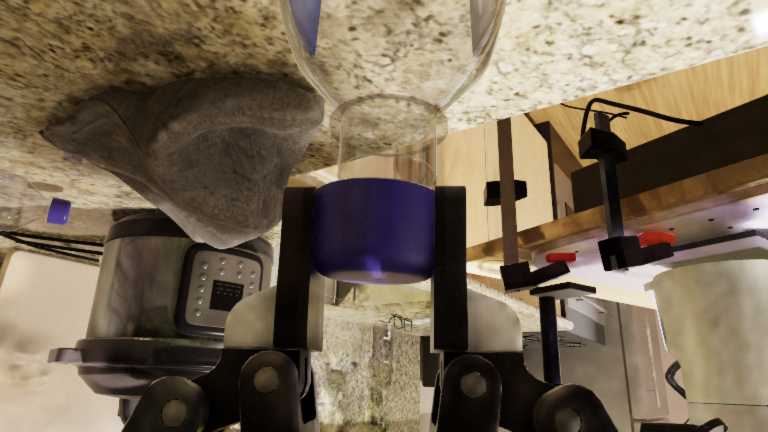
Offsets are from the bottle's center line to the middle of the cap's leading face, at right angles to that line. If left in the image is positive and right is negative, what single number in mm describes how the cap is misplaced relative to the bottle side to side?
+2 mm
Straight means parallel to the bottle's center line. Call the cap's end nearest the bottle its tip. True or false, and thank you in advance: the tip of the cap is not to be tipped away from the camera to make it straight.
False
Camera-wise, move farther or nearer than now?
Farther
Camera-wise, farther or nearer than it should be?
Nearer
